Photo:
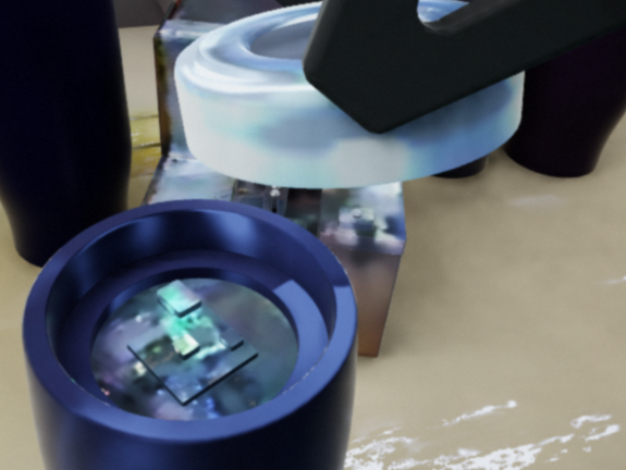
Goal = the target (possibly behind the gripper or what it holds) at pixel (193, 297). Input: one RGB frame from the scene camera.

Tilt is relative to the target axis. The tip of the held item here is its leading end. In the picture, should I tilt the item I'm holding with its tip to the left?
Yes
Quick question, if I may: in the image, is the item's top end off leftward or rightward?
It is off 9° leftward.
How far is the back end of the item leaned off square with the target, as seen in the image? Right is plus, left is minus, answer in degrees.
-9°
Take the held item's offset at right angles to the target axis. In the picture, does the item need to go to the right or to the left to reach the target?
It needs to go to the left.
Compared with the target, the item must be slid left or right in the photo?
Left
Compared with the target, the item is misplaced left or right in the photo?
Right
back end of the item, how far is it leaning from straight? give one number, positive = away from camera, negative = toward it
+10°
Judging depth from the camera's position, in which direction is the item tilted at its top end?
Away from the camera's position
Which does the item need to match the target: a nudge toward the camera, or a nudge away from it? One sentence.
It needs a nudge toward the camera.
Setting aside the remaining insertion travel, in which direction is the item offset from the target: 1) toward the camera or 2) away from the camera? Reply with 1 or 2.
2
